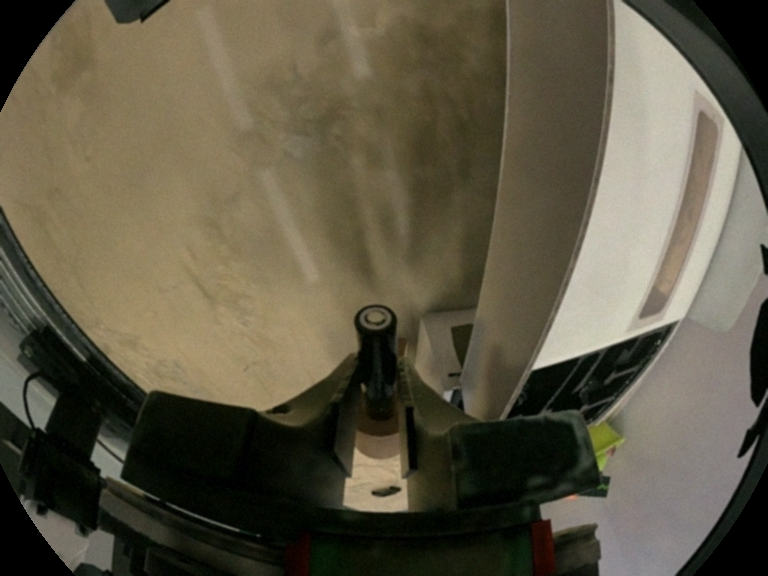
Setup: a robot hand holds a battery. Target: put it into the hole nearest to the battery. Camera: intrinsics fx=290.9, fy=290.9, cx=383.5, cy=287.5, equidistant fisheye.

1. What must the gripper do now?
It's lined up and straight, so slide it straight in.
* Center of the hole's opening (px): (380, 405)
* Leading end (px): (379, 398)
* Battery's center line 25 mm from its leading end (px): (378, 374)
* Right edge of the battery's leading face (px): (395, 398)
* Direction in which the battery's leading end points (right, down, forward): [0.01, 0.79, 0.61]
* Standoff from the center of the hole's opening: 6.3 mm
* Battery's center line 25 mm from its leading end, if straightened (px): (379, 374)
